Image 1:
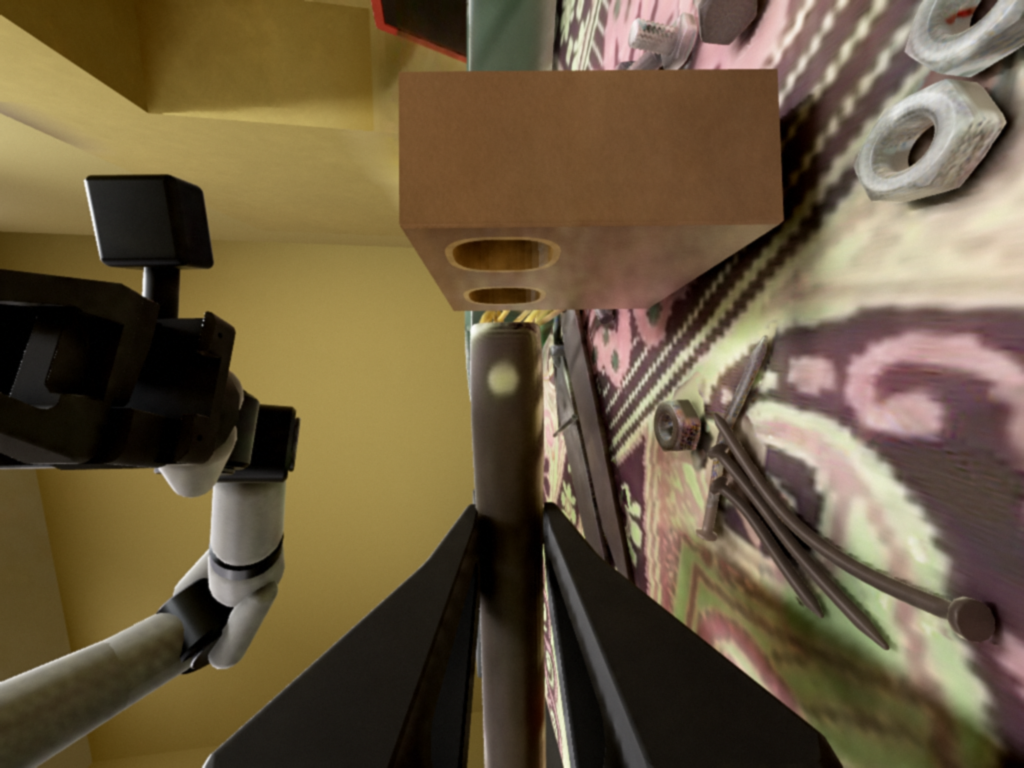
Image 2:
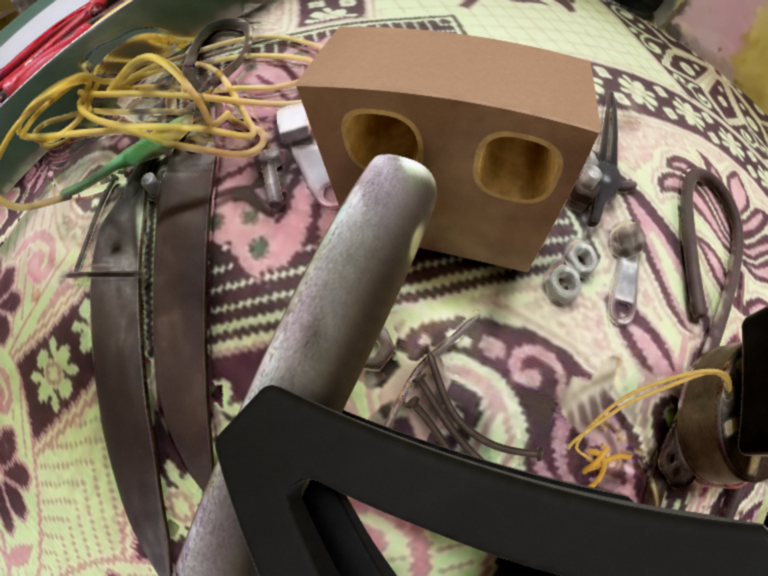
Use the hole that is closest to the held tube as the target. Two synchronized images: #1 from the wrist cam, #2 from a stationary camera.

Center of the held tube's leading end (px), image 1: (505, 323)
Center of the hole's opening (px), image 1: (504, 296)
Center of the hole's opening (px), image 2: (382, 145)
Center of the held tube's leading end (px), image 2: (405, 180)
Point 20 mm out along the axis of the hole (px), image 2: (355, 213)
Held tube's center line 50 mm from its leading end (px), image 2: (299, 398)
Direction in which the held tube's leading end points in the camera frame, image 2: [0.40, -0.87, 0.31]
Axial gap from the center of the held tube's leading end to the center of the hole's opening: 9 mm
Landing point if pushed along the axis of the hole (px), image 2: (415, 151)
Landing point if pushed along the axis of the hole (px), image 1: (504, 288)
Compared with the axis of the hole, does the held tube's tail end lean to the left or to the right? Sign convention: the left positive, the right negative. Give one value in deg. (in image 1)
-0.5
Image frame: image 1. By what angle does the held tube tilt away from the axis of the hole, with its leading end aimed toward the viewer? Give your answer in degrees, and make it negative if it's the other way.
6.8
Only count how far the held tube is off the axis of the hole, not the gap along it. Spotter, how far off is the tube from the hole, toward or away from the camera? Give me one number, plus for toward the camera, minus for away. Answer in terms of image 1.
+8 mm
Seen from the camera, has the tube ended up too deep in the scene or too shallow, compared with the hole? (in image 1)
Too shallow
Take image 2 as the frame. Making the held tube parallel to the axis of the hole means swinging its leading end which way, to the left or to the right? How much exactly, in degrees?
Left, 6.3 degrees
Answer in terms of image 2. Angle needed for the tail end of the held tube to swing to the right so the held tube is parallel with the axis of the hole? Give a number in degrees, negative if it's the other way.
6.3
